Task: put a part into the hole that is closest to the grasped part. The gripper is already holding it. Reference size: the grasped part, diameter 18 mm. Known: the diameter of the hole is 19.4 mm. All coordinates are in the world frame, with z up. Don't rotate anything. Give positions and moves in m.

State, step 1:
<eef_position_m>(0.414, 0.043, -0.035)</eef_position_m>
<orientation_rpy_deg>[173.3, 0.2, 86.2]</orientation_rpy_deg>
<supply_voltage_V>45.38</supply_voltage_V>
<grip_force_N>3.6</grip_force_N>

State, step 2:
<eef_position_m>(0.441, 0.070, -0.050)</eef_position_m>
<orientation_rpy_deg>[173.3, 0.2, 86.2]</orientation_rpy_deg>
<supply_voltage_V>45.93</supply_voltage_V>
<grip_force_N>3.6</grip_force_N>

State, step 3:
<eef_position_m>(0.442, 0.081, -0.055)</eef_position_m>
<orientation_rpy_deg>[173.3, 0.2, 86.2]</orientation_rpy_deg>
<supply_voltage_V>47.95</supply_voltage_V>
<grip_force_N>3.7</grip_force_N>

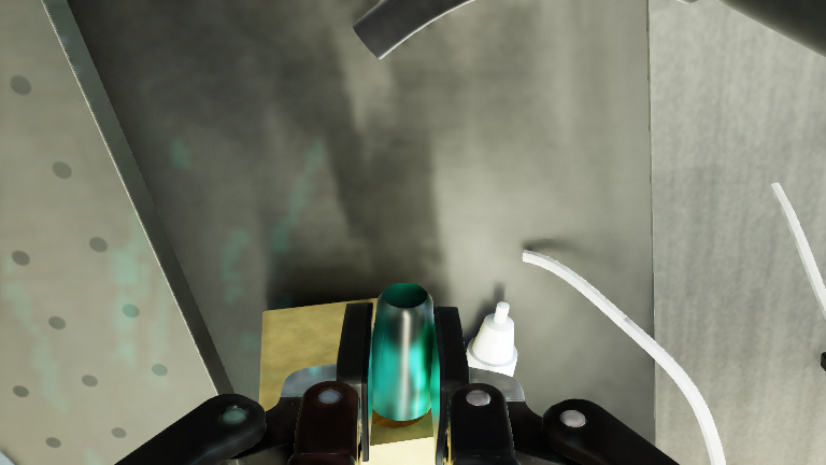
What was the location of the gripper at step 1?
(0.414, 0.043, -0.035)
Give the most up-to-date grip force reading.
3.7 N
